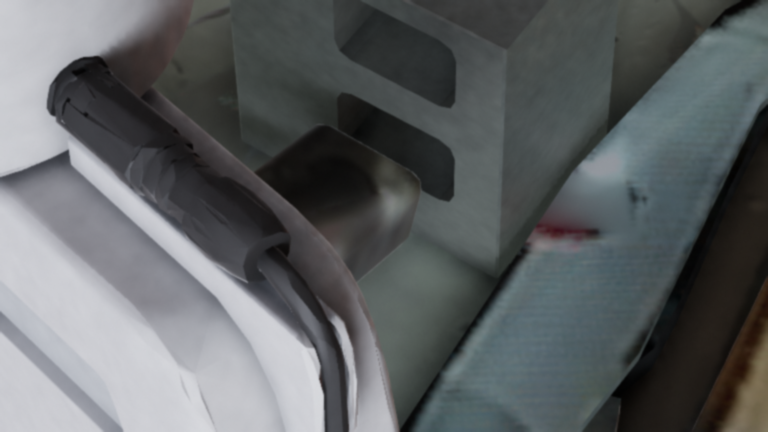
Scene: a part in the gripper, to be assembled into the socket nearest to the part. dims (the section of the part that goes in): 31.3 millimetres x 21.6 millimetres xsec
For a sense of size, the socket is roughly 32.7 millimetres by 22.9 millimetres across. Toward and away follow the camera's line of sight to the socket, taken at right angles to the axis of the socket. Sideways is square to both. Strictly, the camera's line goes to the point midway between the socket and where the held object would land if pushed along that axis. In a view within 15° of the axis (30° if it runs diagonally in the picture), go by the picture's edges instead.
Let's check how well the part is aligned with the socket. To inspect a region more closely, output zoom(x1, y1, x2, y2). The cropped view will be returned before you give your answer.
zoom(230, 10, 530, 310)
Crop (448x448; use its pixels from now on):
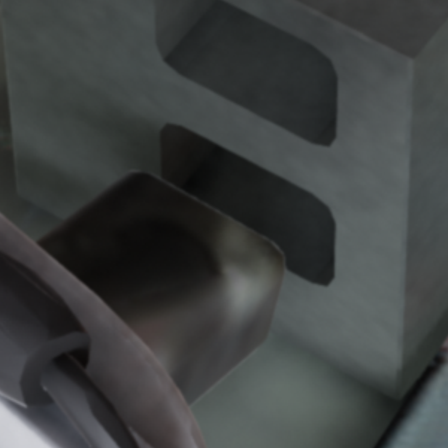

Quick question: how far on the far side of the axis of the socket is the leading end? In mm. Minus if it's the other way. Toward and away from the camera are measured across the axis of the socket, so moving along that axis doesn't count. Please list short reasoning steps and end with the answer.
Leading end at [201, 252], socket at [247, 204]
Gap along the axis ≈ 12.9 mm
Pushed straight in, it lands at [248, 196]
Its miss has a component of 6.7 px towards the camera
Scale that way ≈ 3.23 px/mm
Offset = 6.7 / 3.23 = 2.1 mm
Final answer: -2.1

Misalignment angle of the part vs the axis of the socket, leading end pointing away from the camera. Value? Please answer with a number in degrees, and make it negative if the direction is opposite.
+16

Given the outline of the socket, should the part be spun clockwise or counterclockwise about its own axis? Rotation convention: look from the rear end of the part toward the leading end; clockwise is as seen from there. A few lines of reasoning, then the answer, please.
Across its leading end, its midline runs from [122, 207] to [282, 298]
Matched to the socket, that would run from [121, 210] to [282, 295]
So it's rolled about 3° clockwise
Final answer: Counterclockwise

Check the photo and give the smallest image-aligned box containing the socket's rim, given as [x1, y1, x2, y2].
[158, 112, 335, 295]

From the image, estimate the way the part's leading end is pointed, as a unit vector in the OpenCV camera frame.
[0.53, -0.48, 0.70]

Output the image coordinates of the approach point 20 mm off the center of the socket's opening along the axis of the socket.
[173, 291]

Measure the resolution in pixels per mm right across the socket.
6.4

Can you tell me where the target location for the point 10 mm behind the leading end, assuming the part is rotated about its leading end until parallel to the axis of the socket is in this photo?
[164, 296]
